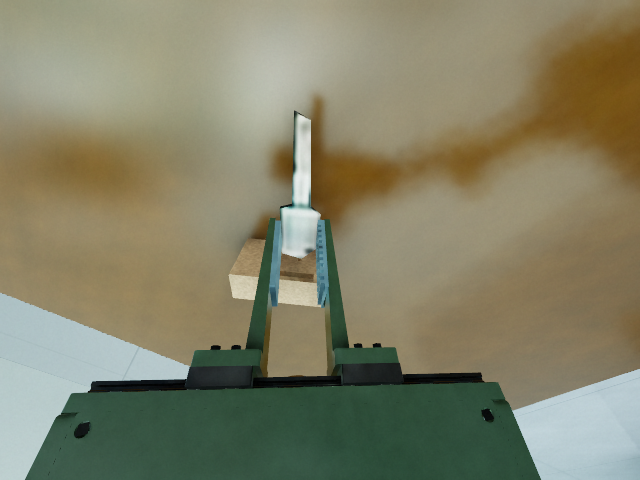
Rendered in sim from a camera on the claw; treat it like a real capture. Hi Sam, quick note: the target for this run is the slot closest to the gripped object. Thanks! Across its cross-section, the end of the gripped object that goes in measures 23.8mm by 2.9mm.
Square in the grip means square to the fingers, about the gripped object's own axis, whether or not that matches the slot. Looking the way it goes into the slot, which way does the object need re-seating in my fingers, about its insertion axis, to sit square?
Counterclockwise
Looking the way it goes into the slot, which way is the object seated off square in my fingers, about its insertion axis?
Clockwise
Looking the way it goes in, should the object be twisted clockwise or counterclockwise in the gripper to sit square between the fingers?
It should be twisted counterclockwise in the gripper.
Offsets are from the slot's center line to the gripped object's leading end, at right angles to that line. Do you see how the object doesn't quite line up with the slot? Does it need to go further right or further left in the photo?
It needs to go further left.
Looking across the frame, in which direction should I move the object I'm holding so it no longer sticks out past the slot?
To the left.
